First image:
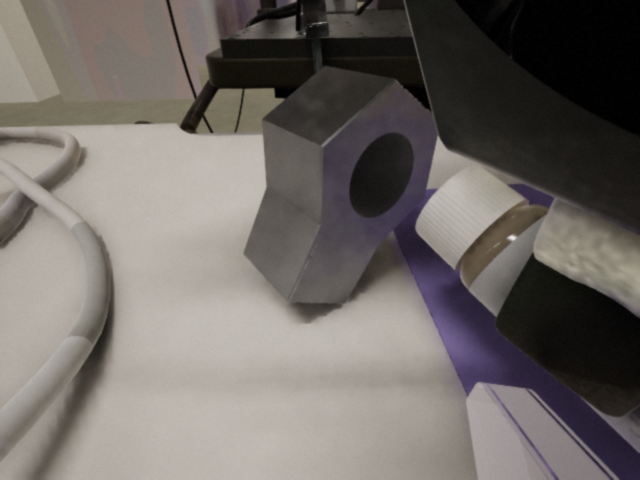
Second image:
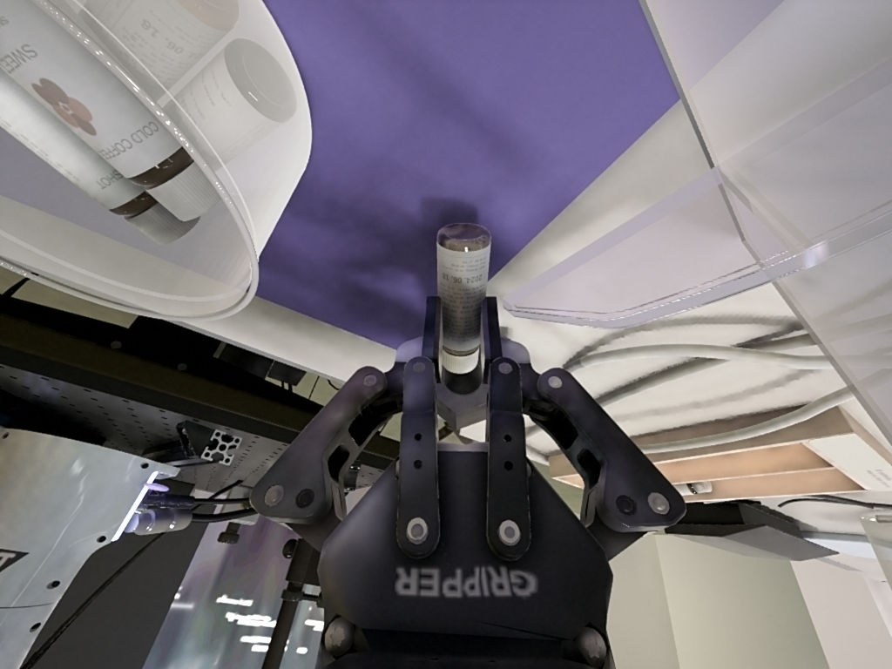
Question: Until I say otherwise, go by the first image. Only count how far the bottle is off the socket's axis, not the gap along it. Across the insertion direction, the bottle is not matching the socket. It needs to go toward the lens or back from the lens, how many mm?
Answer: Toward the lens, 1.4 mm.
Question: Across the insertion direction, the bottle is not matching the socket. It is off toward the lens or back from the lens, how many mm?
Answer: Back from the lens, 1.4 mm.
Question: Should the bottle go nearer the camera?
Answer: Yes
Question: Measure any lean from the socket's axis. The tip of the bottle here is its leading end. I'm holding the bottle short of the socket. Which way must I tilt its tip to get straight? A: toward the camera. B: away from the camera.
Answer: B
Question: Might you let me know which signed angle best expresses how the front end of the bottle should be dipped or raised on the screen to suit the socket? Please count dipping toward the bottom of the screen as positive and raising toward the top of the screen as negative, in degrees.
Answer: +14.2°
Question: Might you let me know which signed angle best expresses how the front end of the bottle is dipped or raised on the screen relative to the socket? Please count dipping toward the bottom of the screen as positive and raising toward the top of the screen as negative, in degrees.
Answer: -14.2°
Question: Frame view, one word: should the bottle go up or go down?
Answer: down
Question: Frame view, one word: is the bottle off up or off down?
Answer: up
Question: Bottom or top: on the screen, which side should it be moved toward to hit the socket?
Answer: bottom
